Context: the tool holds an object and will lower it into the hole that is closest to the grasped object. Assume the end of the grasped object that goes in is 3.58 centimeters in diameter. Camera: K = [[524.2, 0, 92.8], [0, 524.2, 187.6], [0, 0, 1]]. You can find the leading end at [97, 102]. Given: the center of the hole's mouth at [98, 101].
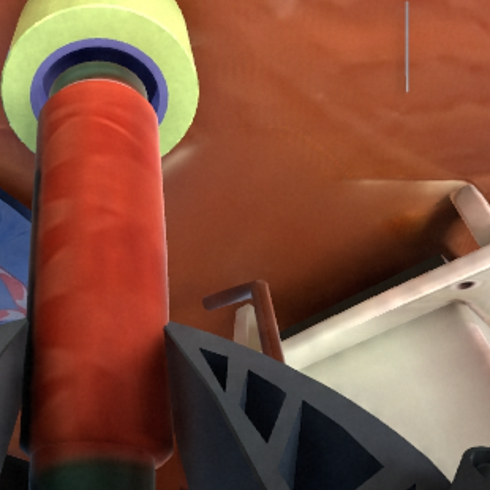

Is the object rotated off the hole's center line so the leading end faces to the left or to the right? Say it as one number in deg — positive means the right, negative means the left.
-1

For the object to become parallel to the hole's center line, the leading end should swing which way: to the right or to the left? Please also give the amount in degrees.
1° right

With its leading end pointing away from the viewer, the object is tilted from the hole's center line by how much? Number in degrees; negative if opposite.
-7

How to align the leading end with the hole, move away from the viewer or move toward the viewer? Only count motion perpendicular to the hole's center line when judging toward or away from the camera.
Away
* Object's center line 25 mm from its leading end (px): [96, 158]
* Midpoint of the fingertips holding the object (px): [94, 363]
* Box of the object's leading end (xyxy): [48, 61, 147, 137]
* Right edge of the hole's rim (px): [159, 104]
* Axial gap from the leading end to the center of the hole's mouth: 4.0 mm
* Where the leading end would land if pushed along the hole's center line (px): [98, 95]
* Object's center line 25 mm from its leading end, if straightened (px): [95, 150]
